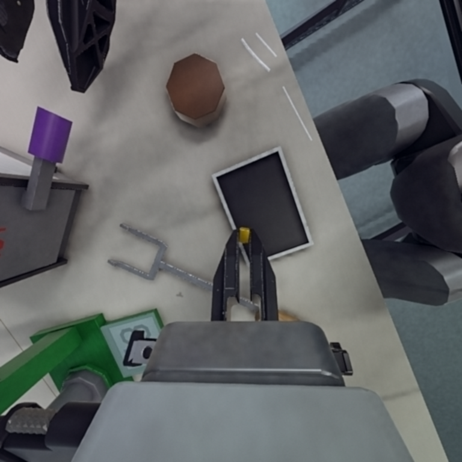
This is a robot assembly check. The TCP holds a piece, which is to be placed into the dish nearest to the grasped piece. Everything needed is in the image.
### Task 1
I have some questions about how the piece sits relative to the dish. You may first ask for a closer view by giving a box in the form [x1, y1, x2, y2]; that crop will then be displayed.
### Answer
[90, 100, 370, 380]
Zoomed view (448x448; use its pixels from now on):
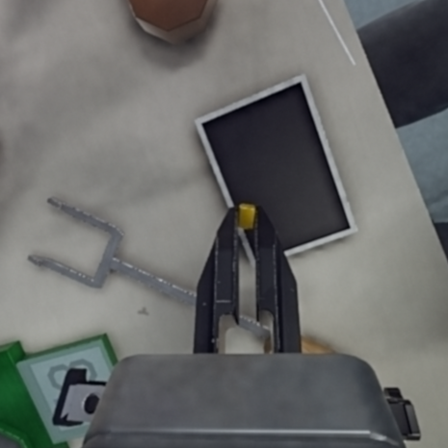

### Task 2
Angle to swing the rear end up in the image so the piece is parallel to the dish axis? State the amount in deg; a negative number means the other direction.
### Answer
1

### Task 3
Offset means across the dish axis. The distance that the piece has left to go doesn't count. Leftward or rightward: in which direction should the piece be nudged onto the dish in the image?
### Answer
Rightward

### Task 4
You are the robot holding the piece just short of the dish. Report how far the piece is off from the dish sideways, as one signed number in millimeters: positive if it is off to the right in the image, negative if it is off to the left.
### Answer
-17 mm

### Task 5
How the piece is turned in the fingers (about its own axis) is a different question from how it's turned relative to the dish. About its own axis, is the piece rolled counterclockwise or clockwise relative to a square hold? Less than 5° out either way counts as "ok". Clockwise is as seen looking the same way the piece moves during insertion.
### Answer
Clockwise

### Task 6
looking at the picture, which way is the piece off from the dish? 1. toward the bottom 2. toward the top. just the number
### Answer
1

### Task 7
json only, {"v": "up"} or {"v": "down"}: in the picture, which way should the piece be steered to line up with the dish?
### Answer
{"v": "up"}

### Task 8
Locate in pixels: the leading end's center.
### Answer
(246, 214)

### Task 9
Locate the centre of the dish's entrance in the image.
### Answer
(276, 176)

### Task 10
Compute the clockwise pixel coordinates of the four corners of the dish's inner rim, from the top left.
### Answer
(200, 123), (301, 80), (351, 228), (255, 262)

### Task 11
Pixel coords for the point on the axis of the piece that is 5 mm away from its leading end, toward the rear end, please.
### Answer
(246, 216)

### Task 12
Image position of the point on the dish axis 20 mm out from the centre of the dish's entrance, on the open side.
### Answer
(281, 179)

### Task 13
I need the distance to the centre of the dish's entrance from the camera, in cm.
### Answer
17.0 cm

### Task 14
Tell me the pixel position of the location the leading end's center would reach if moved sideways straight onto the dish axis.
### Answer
(281, 179)

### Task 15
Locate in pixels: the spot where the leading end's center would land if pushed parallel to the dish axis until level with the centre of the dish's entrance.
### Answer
(246, 208)
